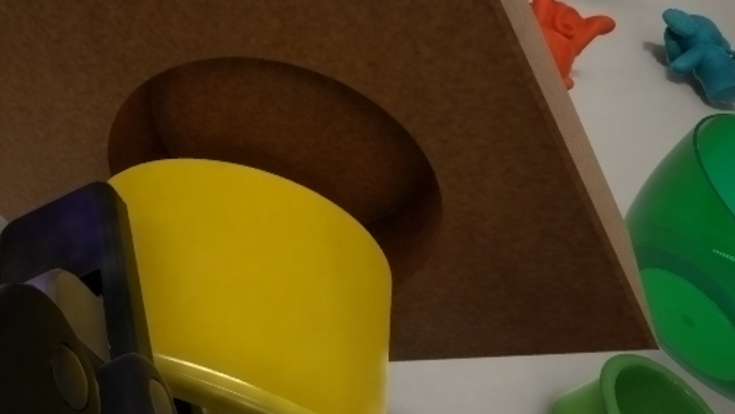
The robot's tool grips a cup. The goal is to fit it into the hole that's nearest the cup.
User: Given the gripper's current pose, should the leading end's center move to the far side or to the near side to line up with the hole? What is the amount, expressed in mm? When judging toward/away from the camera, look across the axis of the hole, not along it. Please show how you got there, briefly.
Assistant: Leading end at [235, 250], hole at [259, 202]
Gap along the axis ≈ 7.4 mm
Pushed straight in, it lands at [243, 227]
Its miss has a component of 29.2 px to the far side
Scale that way ≈ 2.73 px/mm
Offset = 29.2 / 2.73 = 10.7 mm
Answer: near side, 10.7 mm
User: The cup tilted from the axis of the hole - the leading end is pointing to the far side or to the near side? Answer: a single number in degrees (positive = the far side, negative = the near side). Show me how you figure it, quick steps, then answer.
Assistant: Leading end at [235, 250]
30 mm back along its center line: [199, 374]
If it were straight, that would be at [192, 364]
The difference has a component of 7.6 px to the far side
At about 2.18 px/mm, that's 7.6 / 2.18 = 3.5 mm
Its rear end leans asin(3.5 / 30) = 7° that way, so its leading end points to the near side
Answer: -7
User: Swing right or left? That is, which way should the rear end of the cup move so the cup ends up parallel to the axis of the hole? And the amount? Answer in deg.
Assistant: left, 4°
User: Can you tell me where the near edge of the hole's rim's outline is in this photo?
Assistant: [309, 69]
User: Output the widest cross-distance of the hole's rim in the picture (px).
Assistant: 345 px
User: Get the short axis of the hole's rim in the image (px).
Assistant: 233 px
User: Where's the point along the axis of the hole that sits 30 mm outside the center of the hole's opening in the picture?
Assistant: [220, 310]
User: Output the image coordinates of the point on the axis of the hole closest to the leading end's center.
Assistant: [250, 226]
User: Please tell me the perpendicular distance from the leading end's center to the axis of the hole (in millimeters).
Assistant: 10.8 mm
